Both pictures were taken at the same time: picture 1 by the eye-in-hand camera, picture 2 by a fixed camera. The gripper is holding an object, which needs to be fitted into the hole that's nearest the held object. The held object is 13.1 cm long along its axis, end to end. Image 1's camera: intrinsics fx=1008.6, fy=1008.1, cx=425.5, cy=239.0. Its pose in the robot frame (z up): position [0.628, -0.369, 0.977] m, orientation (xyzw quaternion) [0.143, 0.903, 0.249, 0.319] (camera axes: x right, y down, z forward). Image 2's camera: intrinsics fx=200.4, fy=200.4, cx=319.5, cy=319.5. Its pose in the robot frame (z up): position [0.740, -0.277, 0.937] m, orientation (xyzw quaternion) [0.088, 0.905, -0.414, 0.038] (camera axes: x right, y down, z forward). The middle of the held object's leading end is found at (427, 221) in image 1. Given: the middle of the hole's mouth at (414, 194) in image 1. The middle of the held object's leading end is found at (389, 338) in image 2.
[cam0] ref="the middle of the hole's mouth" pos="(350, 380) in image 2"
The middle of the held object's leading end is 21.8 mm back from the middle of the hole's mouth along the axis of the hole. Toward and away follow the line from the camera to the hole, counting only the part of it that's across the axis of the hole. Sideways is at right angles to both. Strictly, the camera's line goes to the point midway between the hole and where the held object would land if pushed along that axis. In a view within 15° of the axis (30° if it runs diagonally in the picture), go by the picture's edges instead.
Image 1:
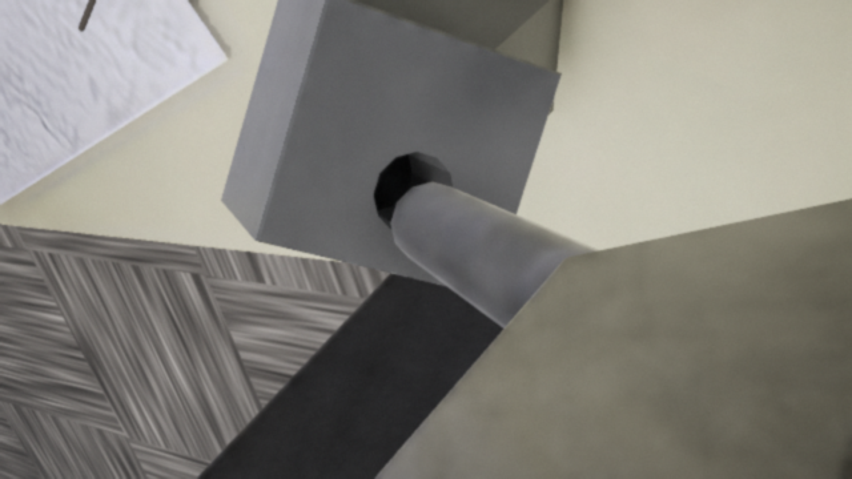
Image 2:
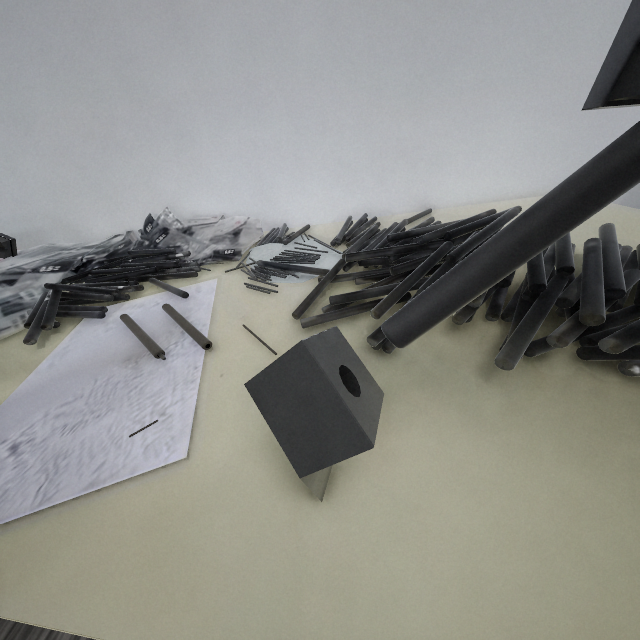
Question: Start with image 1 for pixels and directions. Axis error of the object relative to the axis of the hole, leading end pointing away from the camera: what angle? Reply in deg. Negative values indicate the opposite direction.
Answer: 5

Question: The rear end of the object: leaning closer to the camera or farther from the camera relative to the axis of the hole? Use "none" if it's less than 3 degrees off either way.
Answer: Closer

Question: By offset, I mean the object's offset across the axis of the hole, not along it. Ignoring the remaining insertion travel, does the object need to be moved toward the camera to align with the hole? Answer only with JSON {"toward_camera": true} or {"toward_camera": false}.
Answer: {"toward_camera": false}

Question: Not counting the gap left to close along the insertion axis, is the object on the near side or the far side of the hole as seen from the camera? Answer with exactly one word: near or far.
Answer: near
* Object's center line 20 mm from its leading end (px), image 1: (475, 248)
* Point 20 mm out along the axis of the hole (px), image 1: (462, 219)
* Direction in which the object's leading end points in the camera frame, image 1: [-0.28, -0.18, 0.94]
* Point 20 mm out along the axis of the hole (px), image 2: (395, 354)
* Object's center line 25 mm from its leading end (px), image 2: (455, 288)
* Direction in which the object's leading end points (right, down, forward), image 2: [-0.70, 0.64, 0.33]
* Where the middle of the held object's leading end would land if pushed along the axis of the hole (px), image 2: (340, 368)
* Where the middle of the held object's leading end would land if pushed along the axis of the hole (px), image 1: (379, 192)

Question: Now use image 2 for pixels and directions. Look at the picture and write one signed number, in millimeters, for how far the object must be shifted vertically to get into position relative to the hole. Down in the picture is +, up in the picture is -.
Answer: +5.5 mm

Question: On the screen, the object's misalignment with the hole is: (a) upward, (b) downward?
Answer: (a) upward
